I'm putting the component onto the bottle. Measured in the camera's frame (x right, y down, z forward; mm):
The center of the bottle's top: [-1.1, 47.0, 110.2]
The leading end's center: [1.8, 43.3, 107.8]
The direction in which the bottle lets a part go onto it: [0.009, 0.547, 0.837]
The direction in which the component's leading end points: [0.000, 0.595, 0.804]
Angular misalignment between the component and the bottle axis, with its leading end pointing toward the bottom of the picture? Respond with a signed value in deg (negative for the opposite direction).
3

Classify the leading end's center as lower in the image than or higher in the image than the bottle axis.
higher

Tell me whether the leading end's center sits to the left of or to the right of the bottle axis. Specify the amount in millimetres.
right, 3.0 mm
